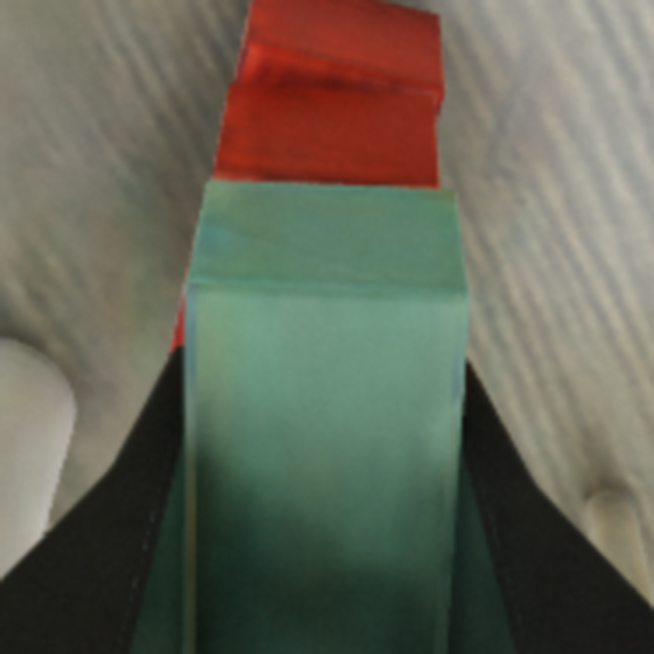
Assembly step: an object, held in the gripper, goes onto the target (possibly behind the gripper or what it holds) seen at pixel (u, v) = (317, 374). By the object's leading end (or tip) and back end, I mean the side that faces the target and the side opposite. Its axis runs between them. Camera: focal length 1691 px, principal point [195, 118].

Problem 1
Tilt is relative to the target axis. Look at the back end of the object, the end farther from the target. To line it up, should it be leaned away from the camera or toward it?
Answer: Away
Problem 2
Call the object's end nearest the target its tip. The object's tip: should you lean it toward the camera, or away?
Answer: toward
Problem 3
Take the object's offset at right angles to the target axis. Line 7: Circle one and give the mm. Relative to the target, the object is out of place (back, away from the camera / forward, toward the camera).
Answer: Forward, toward the camera, 5.8 mm
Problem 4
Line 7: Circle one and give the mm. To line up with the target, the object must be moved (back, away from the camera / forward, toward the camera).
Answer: Back, away from the camera, 5.8 mm
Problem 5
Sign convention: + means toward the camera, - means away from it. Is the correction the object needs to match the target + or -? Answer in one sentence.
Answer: The correction is -.
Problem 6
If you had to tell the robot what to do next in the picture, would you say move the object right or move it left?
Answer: I'd say move it left.
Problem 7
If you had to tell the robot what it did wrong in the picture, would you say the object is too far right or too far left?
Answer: I'd say it's too far right.
